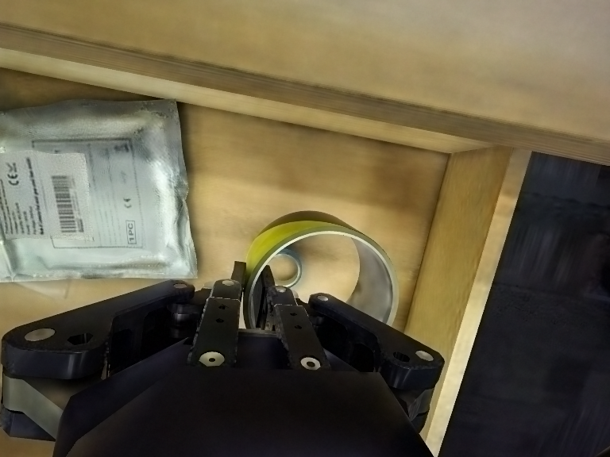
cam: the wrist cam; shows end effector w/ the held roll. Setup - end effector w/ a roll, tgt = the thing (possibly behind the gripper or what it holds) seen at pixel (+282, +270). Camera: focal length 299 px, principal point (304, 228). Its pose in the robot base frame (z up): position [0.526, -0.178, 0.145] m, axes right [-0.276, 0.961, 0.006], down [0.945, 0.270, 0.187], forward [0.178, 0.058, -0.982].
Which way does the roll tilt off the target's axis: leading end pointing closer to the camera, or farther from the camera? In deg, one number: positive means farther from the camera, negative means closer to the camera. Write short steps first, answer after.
Leading end at (306, 271)
30 mm back along its center line: (315, 288)
If it were straight, that would be at (307, 287)
The difference has a component of 0.1 px farther from the camera
At about 1.56 px/mm, that's 0.1 / 1.56 = 0.1 mm
Its back end leans asin(0.1 / 30) = 0° that way
So: 0

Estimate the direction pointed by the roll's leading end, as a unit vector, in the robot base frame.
[0.03, -0.17, -0.98]

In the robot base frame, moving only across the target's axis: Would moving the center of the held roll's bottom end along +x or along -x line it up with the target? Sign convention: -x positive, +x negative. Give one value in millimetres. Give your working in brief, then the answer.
Move right ≈ -19.1 mm, along [-0.18, 0.98, 0.00]
Move farther from the camera ≈ 18.8 mm, along [0.98, 0.18, 0.00]
x: -19.1 × -0.18 + 18.8 × 0.98 = 21.9 mm
So: -21.9

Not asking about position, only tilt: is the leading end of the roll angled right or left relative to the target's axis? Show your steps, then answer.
Leading end at (306, 271)
30 mm back along its center line: (315, 288)
If it were straight, that would be at (307, 287)
The difference has a component of 8.5 px right
At about 1.65 px/mm, that's 8.5 / 1.65 = 5.2 mm
Its back end leans asin(5.2 / 30) = 10° that way, so its leading end points left
So: left

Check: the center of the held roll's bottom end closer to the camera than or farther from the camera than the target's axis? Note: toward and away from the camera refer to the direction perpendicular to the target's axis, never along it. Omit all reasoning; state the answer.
closer

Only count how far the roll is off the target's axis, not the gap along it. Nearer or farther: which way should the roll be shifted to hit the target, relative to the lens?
Farther

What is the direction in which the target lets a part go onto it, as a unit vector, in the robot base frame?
[0.00, 0.00, -1.00]

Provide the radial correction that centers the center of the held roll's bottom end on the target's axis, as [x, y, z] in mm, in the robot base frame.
[21.9, -15.5, 0.0]

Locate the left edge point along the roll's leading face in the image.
(244, 268)

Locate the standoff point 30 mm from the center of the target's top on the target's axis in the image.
(279, 283)

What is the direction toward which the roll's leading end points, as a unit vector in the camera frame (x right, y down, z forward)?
[-0.18, -0.20, 0.96]

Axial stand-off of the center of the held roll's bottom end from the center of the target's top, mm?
Hard to tell from this far: probably 39 to 66 mm. A closer look would help.

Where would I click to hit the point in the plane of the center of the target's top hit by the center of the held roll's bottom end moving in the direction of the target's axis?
(306, 252)

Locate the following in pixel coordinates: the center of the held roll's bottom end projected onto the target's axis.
(277, 293)
